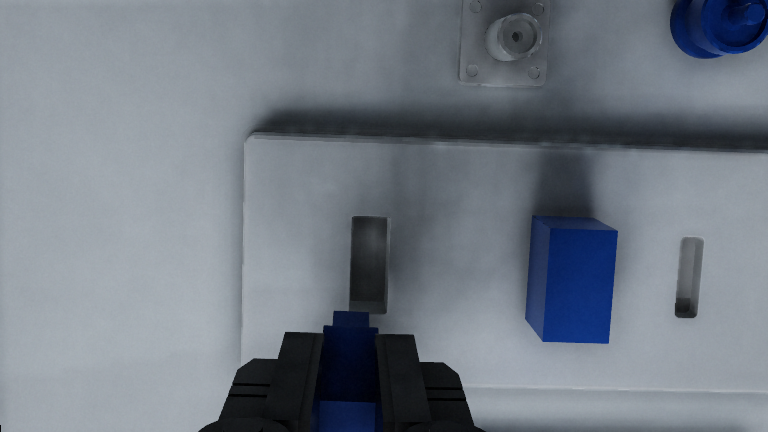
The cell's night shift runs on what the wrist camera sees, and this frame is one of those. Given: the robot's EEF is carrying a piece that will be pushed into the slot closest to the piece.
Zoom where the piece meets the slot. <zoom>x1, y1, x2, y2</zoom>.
<zoom>190, 132, 490, 432</zoom>
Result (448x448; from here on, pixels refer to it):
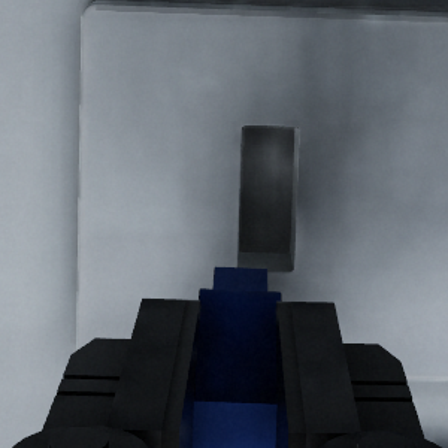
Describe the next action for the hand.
Tilt the piece's back end 10° toward the top of the picture, pivoting on its leading end. Move the piece 0.4 cm to the right and 1.6 cm toward the top of the picture. Then push it straight in.
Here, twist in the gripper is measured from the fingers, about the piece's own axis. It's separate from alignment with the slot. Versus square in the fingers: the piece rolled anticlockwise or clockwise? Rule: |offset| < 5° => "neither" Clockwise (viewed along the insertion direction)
neither
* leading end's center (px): (237, 333)
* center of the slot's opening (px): (267, 199)
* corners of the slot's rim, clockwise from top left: (240, 127), (297, 127), (294, 270), (238, 270)
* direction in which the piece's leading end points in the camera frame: [-0.02, -0.31, 0.95]
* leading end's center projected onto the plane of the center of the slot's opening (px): (237, 316)
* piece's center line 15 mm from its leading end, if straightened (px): (238, 372)
